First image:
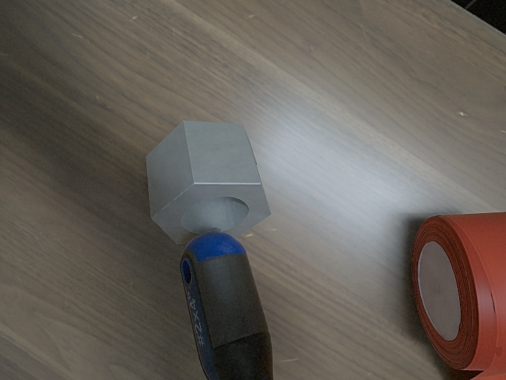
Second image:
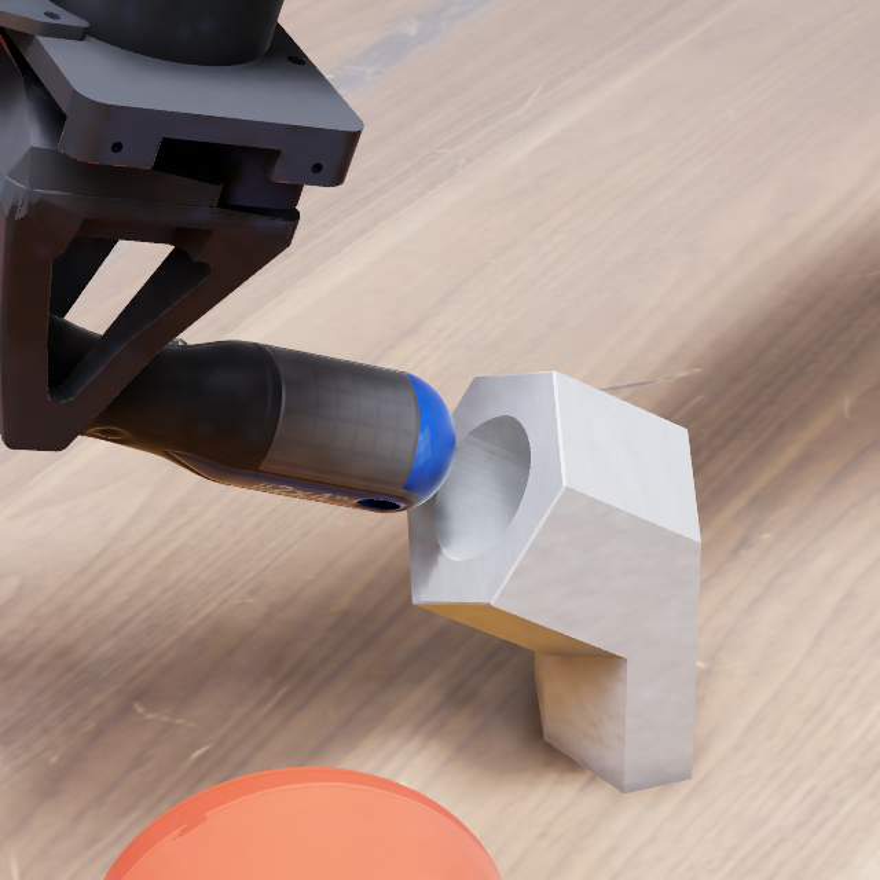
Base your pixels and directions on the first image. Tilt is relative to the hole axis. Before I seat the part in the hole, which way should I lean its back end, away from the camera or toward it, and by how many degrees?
Toward the camera, by 10 degrees.

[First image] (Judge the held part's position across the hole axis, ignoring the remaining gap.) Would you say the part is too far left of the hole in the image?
Yes

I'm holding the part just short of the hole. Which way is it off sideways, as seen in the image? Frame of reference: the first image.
Left.

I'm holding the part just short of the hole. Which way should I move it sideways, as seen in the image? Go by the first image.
Right.

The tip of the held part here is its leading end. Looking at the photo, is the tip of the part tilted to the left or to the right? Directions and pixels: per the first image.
To the left.

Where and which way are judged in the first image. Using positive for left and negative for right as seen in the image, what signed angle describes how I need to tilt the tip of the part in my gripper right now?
-3°

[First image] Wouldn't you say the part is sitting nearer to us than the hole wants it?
Yes

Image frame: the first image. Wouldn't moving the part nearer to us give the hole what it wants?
No

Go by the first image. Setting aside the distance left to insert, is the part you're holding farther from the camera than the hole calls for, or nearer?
Nearer
